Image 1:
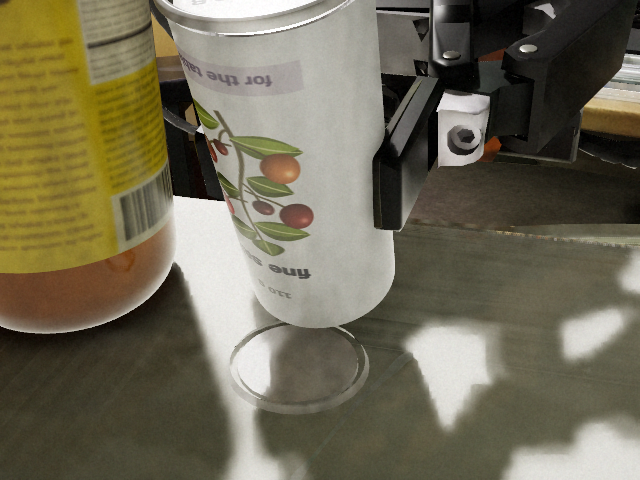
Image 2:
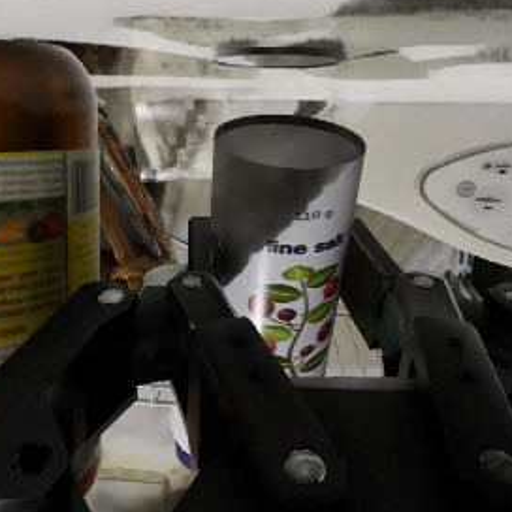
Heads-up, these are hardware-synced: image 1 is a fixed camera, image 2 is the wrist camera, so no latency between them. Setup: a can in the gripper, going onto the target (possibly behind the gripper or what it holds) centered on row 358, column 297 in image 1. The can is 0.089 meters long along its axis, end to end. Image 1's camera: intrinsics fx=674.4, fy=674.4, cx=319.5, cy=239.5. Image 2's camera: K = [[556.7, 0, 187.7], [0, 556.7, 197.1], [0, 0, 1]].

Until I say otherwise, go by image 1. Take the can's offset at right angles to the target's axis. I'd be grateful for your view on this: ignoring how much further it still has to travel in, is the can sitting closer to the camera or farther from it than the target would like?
farther
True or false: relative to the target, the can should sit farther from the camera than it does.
False
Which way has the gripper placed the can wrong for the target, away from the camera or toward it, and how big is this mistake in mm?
Away from the camera, 12.6 mm.
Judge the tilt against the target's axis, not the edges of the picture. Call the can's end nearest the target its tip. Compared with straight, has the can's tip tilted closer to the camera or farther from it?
Farther from the camera.
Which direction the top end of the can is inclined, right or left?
It is inclined to the left.
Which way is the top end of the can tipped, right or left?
It's tipped left.
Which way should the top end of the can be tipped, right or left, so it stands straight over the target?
It should be tipped right.
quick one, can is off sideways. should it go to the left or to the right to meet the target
to the left
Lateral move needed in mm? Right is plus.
-7.7 mm
